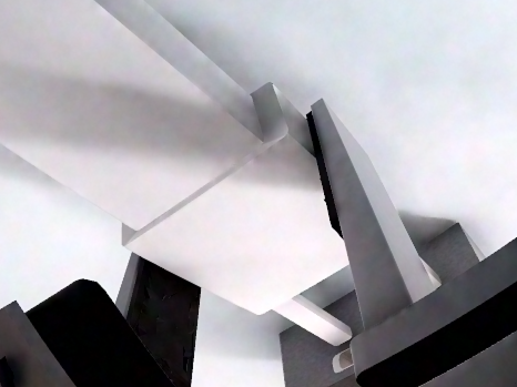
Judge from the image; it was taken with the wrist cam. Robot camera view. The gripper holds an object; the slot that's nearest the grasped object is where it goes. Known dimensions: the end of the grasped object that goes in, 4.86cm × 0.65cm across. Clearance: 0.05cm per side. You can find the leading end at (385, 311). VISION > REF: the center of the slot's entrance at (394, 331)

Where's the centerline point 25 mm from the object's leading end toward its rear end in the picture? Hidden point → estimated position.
(353, 290)
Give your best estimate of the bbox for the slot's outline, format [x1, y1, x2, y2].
[337, 289, 455, 370]
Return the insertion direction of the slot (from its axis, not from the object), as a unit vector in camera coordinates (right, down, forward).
[0.65, 0.68, 0.33]
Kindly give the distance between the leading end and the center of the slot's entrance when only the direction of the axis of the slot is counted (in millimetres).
1.4
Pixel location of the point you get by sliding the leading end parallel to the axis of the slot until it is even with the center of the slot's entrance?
(387, 313)
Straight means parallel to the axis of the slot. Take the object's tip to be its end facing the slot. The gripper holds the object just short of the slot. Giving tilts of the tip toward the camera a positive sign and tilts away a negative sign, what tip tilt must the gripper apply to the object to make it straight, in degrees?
+10.2°
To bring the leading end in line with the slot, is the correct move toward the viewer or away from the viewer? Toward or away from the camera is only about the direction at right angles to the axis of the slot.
toward
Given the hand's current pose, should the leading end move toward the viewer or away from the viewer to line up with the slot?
toward
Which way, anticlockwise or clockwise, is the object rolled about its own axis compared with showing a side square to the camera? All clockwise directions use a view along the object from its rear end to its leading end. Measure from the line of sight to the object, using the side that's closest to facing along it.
clockwise
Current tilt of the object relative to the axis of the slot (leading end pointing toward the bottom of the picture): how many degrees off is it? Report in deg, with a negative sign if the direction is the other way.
-3.9
